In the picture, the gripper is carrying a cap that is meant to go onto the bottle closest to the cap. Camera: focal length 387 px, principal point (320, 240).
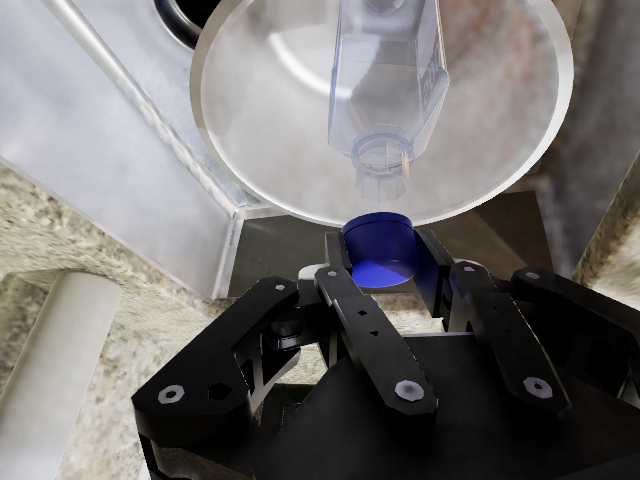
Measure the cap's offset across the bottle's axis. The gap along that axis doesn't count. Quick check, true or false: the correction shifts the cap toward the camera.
False

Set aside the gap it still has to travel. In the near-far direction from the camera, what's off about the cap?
It's too near the camera.

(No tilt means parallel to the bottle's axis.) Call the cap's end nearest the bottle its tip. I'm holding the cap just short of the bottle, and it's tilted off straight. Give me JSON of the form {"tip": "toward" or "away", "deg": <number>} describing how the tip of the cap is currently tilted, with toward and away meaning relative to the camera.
{"tip": "toward", "deg": 3.7}

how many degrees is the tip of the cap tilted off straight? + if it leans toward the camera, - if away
+3.7°

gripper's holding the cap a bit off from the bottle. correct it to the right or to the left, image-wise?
to the right

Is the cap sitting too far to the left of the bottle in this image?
Yes

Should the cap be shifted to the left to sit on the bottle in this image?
No

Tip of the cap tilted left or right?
Left

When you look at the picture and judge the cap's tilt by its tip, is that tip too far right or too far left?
The tip is too far left.

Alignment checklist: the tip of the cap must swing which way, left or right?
right
